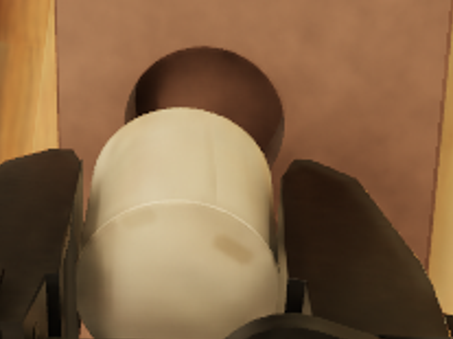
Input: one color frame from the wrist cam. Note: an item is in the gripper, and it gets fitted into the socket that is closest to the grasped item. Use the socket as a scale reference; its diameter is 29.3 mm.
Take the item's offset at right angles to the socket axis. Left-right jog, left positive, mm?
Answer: -1.5 mm
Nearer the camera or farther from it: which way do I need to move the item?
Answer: Nearer the camera.
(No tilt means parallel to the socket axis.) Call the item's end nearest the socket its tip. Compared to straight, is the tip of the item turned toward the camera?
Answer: Yes
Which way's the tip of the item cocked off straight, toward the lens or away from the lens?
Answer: Toward
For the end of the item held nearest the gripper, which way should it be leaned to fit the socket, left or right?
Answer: left
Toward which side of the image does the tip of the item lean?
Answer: Left
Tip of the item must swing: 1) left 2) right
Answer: 2
